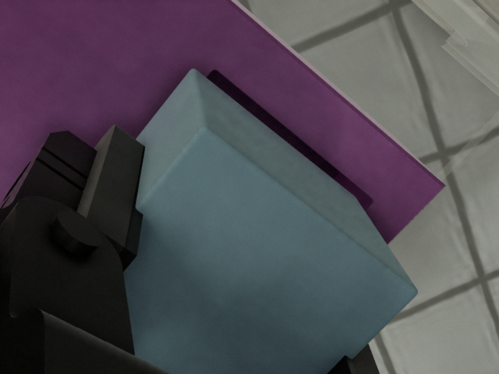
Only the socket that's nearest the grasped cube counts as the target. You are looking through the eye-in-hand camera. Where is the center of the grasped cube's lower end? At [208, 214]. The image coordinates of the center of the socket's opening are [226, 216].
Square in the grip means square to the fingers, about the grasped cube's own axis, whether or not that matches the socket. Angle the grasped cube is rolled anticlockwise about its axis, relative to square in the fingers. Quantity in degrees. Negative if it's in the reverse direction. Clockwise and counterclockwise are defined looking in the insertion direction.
-1

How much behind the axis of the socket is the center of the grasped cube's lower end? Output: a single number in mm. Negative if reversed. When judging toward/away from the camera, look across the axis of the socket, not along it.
-3.1

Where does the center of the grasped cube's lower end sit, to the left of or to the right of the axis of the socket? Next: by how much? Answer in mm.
Left, 2.9 mm

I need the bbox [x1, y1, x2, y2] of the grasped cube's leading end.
[62, 66, 356, 342]

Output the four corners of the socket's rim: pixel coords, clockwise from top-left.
[214, 67], [375, 200], [237, 344], [79, 232]

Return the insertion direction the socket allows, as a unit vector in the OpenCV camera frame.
[-0.03, -0.40, 0.92]

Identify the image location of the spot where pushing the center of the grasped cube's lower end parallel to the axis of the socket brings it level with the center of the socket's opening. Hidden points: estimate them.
[206, 203]

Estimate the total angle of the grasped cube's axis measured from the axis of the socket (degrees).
1°
